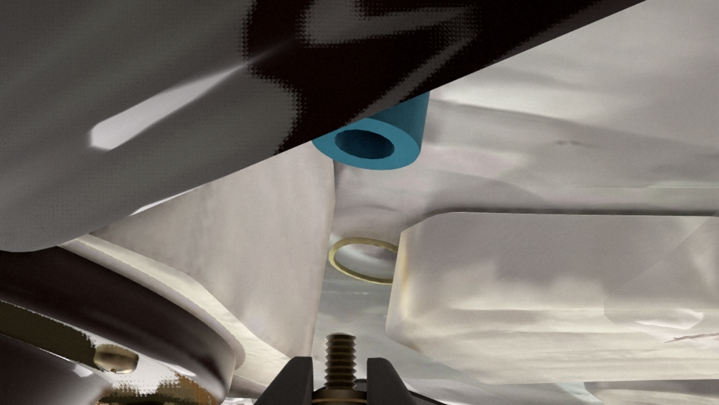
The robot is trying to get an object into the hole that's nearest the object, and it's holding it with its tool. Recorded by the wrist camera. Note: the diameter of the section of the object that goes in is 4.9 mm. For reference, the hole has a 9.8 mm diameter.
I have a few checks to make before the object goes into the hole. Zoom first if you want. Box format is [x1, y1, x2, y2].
[130, 5, 530, 405]
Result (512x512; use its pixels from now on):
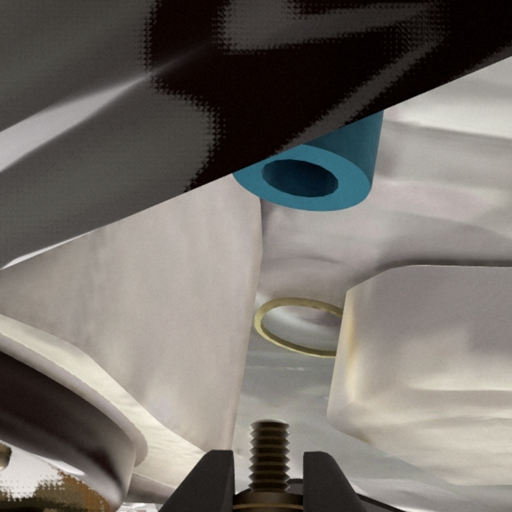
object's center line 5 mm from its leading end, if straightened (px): (262, 463)
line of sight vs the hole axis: 63 degrees
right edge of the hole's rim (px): (338, 186)
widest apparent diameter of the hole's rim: 78 px
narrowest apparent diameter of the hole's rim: 35 px
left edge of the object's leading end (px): (249, 421)
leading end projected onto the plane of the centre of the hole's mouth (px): (310, 202)
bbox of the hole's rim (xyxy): [261, 159, 338, 197]
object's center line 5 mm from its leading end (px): (269, 464)
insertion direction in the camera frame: [0.17, -0.91, 0.39]
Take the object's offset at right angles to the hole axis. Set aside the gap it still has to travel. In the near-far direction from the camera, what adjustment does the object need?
Move it nearer the camera.
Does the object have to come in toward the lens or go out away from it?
in
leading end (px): (269, 422)
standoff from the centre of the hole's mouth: 29.6 mm
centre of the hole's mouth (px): (299, 178)
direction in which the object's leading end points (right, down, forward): [0.00, -0.92, 0.38]
